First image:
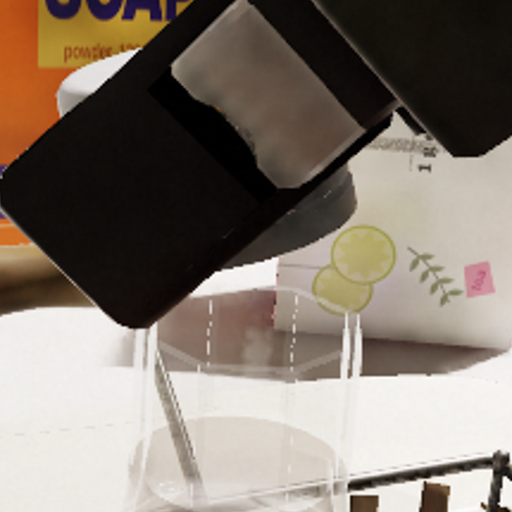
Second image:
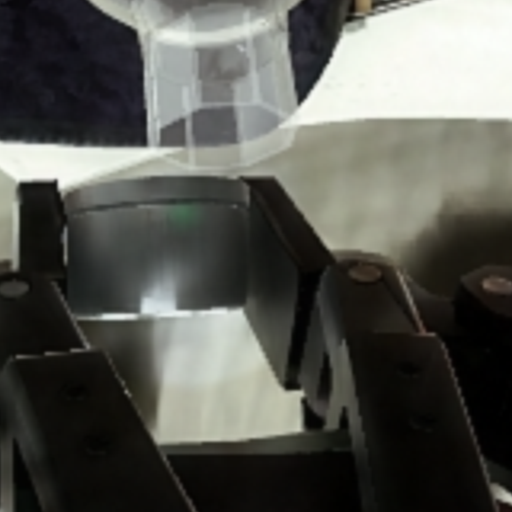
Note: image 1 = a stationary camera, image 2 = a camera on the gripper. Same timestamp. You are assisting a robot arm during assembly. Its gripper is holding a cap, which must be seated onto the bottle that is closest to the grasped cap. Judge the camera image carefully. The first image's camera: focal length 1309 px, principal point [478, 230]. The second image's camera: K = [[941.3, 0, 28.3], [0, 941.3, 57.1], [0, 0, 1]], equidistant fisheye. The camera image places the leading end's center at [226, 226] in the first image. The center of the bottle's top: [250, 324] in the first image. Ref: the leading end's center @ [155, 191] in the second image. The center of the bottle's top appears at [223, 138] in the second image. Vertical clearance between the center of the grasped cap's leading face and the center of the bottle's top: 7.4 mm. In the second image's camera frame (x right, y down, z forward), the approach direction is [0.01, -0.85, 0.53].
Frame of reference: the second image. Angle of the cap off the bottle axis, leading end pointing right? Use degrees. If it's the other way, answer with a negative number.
1

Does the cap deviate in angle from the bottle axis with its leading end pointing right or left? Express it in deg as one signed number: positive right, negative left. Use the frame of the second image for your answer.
1

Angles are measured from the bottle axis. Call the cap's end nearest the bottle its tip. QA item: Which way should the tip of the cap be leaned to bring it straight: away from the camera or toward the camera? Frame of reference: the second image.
The tip should be leaned 15° away from the camera.

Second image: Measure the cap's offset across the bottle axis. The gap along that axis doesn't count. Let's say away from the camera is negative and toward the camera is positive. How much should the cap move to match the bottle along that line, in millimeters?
+2.9 mm

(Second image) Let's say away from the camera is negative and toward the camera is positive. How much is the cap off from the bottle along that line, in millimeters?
-2.9 mm
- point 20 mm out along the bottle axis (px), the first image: [263, 155]
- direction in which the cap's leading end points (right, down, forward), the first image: [0.13, 0.93, 0.35]
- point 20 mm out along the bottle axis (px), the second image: [234, 250]
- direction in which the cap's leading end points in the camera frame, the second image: [-0.03, -0.95, 0.30]
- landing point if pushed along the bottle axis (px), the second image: [153, 152]
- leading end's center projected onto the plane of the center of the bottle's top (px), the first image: [222, 284]

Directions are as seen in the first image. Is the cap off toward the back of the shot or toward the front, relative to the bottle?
Toward the back

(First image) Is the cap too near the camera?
No

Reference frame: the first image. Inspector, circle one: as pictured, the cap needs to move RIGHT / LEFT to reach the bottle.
Right

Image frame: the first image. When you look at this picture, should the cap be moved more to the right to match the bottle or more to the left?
right
